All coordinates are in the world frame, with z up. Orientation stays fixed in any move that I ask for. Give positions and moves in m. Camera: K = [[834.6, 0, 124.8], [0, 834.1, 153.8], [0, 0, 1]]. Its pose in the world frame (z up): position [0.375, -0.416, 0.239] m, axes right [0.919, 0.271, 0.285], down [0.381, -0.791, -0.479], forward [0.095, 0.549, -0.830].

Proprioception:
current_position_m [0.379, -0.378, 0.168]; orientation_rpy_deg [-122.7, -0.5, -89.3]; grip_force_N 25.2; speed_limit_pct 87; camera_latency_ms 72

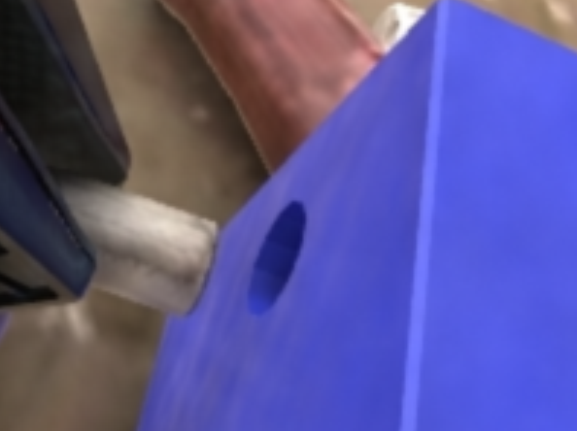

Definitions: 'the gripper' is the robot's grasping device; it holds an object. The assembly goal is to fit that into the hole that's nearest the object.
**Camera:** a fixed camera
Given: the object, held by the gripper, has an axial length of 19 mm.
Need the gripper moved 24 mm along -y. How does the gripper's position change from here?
[0.000, -0.024, 0.000]
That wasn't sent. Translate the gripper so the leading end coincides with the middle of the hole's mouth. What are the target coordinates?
[0.384, -0.376, 0.173]
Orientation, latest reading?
[-122.7, -0.5, -89.3]
